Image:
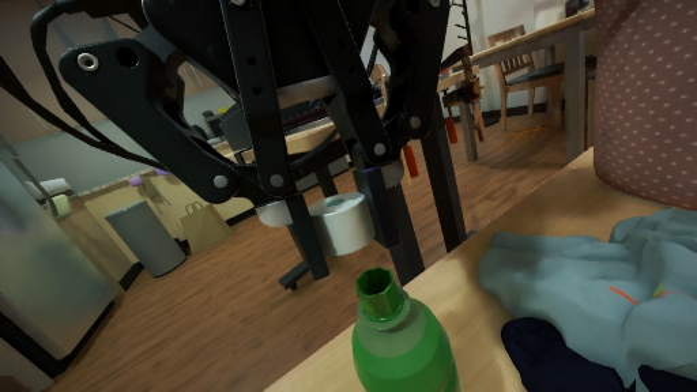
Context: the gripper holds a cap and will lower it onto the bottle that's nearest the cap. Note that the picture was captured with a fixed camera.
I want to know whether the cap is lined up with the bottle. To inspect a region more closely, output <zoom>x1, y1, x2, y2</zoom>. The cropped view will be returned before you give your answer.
<zoom>250, 170, 470, 390</zoom>
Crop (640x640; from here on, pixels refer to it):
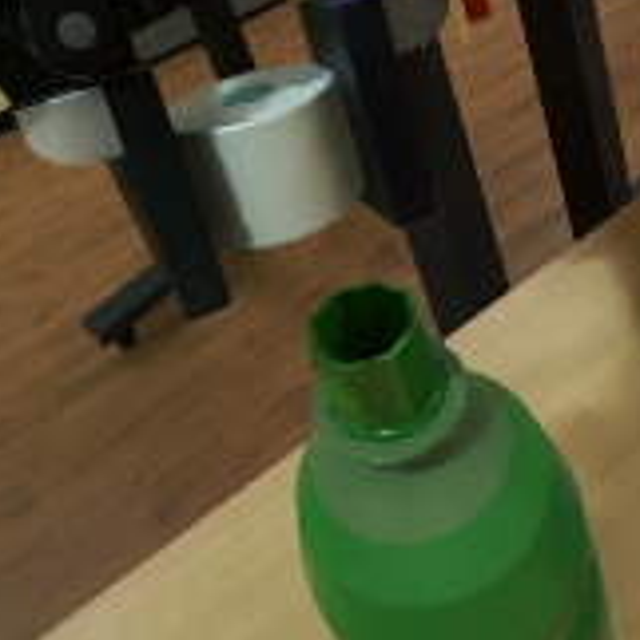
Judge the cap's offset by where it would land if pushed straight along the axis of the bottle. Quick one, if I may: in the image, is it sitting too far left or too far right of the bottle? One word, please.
left
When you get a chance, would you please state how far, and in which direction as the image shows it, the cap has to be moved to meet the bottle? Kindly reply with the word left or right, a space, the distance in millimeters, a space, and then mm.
right 6 mm
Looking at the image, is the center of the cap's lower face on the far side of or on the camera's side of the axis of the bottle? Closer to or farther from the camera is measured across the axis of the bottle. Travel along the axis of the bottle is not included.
Camera's side
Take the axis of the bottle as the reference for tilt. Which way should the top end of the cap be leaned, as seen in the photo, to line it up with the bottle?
Left
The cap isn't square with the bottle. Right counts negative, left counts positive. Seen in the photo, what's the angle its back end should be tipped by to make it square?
4.3°
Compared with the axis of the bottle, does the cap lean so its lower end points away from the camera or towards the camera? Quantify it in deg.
4.9° towards
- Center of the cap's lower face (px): [281, 203]
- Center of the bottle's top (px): [360, 322]
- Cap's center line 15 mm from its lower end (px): [256, 124]
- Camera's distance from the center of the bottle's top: 14.7 cm
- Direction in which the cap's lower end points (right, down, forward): [0.27, 0.93, 0.25]
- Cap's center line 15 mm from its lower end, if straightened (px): [250, 129]
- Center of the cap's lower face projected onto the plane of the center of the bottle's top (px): [345, 360]
